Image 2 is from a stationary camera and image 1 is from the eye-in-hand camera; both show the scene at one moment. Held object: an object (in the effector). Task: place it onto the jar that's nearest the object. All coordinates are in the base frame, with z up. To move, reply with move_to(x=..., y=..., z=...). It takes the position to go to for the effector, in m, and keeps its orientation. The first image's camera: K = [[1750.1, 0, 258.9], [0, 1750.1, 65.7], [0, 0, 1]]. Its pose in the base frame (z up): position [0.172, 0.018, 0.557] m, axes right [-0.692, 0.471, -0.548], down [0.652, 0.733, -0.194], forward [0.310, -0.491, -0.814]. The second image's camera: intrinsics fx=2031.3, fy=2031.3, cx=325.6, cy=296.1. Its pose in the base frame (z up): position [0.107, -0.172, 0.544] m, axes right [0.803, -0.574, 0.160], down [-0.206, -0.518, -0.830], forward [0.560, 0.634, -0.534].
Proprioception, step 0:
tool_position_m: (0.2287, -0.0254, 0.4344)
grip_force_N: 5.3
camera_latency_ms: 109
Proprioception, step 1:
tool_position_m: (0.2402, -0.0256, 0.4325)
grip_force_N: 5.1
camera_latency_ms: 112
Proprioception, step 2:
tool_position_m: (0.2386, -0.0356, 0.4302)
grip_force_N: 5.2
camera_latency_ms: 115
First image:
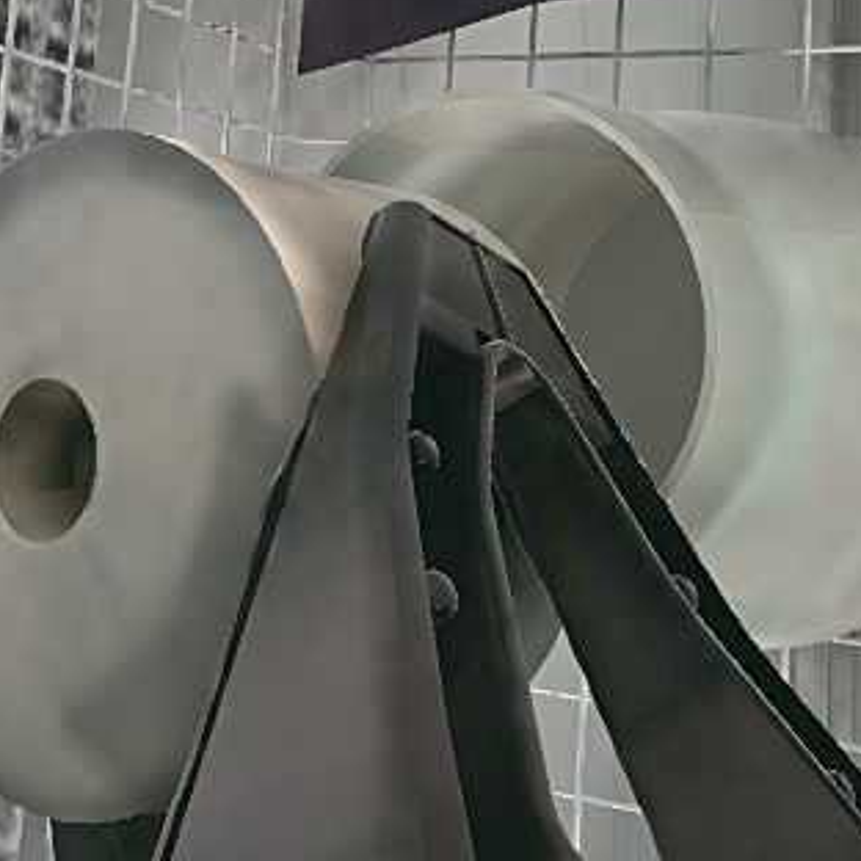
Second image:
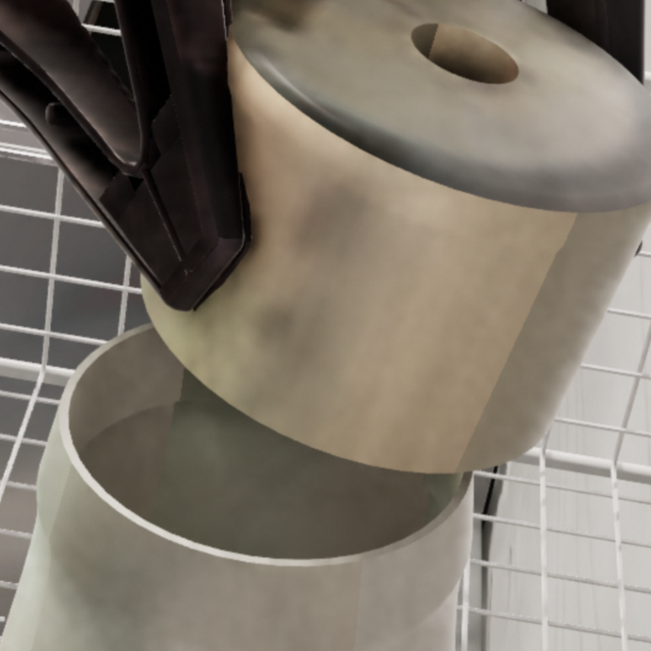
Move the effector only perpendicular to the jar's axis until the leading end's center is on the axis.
move_to(x=0.2249, y=-0.0404, z=0.4302)

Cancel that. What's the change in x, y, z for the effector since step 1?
(-0.0016, -0.0100, -0.0023)
